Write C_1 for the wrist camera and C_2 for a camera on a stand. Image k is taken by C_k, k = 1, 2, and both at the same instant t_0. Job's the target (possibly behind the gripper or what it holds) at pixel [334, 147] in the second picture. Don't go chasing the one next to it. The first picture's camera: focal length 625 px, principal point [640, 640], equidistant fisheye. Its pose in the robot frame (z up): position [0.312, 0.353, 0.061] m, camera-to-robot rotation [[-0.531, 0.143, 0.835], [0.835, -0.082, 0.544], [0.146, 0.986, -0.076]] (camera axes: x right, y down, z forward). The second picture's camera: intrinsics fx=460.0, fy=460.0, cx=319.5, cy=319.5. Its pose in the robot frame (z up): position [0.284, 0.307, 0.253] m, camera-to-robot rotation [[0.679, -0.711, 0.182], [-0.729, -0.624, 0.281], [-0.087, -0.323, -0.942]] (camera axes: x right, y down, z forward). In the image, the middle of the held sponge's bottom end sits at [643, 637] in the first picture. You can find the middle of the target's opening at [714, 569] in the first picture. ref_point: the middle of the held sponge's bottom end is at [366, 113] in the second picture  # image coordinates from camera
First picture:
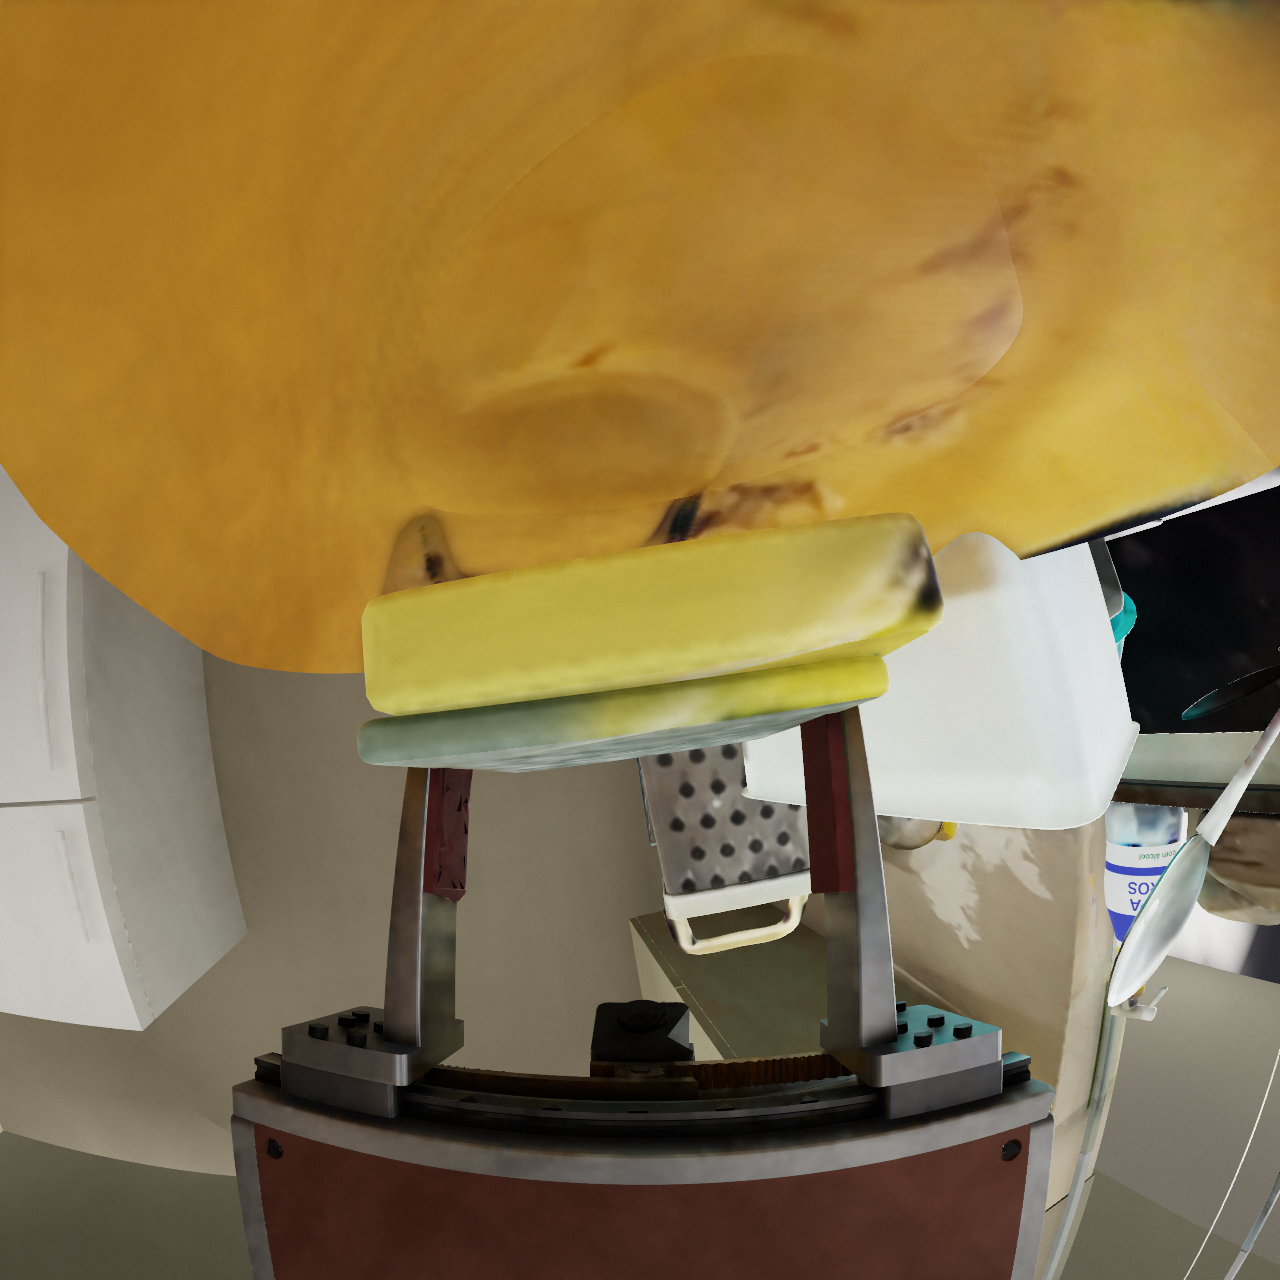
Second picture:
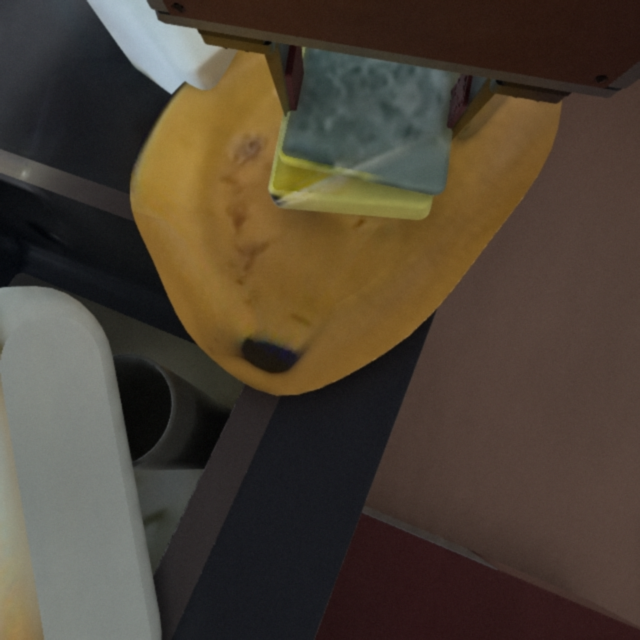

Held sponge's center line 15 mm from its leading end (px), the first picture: [653, 703]
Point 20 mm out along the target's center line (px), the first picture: [730, 668]
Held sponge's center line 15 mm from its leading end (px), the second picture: [365, 95]
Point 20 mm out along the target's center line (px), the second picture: [332, 121]
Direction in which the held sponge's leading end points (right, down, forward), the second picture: [0.12, 0.20, 0.97]
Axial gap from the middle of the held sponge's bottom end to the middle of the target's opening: 10.1 mm
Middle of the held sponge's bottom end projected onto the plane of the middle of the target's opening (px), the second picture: [366, 127]
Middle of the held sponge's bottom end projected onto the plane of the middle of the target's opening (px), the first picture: [636, 592]
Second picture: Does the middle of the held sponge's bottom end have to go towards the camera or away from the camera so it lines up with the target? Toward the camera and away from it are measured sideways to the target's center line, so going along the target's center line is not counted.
Towards
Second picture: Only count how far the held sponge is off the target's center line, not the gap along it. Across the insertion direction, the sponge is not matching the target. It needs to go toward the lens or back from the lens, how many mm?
Toward the lens, 12.6 mm.
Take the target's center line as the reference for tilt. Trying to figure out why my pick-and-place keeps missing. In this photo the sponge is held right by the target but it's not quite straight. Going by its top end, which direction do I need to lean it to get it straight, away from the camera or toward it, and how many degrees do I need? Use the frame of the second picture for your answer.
Away from the camera, 7°
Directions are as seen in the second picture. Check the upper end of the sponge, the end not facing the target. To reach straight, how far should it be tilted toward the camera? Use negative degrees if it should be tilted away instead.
-7°
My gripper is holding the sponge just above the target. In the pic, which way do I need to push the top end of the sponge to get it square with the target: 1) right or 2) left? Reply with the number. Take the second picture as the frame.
1
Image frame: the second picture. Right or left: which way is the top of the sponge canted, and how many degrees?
Left, 2 degrees
